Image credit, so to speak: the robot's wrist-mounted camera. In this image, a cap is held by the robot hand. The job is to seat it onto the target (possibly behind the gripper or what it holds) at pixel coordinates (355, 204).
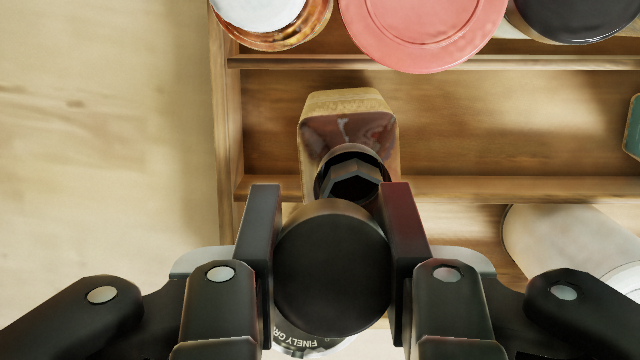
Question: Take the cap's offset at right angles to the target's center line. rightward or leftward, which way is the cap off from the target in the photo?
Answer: leftward
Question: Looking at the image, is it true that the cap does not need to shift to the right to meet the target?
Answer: No
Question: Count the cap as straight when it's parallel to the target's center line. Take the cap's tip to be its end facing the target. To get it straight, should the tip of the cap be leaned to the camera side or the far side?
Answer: Lean it 6° to the camera side.
